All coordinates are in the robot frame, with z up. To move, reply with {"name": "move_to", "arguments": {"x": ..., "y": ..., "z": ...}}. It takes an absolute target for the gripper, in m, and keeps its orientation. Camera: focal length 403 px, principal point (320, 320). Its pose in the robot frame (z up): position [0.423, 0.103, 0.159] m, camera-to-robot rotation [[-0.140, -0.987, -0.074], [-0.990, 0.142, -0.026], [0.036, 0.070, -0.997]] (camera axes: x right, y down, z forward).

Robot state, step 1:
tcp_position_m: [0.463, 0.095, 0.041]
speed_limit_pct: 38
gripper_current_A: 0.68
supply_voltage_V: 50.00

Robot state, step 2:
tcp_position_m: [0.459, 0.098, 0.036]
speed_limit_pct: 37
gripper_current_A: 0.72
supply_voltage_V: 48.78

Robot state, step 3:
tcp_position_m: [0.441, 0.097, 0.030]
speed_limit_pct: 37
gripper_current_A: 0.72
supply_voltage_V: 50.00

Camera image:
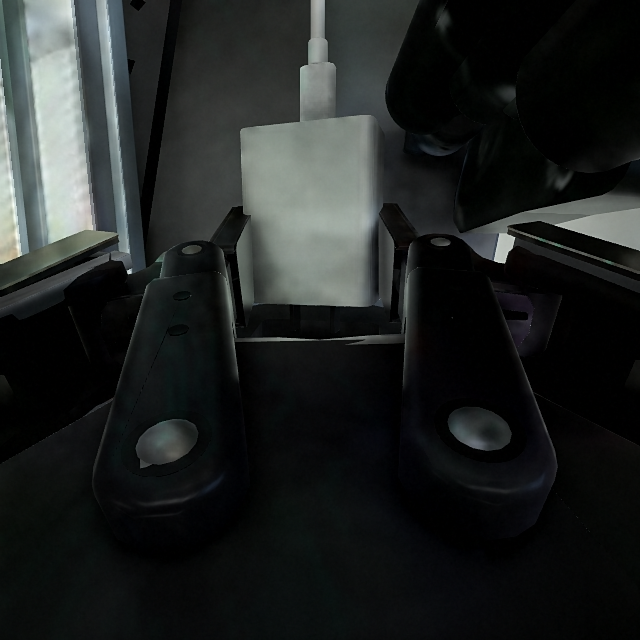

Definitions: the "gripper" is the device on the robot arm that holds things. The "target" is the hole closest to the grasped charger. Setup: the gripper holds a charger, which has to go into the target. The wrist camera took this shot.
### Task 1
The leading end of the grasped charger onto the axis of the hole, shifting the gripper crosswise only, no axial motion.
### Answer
{"name": "move_to", "arguments": {"x": 0.441, "y": 0.097, "z": 0.030}}
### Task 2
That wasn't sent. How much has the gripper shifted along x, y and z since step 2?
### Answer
[-0.018, -0.001, -0.006]
